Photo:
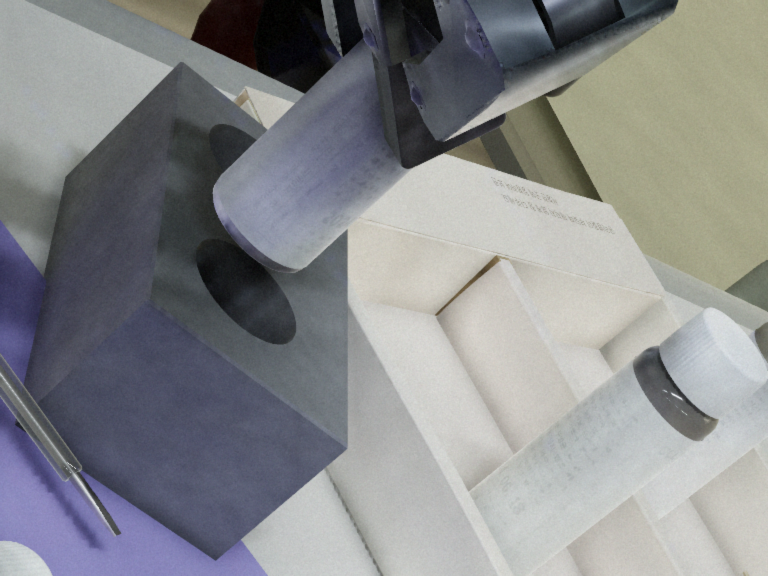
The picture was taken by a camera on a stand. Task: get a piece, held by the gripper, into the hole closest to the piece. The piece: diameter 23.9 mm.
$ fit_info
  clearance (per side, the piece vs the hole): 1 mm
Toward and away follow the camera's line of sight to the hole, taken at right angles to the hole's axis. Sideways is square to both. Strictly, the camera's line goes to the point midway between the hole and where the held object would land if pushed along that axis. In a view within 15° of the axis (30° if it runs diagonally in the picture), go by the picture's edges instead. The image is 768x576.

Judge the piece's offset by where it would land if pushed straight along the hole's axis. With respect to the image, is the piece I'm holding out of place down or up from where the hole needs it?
up
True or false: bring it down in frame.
True
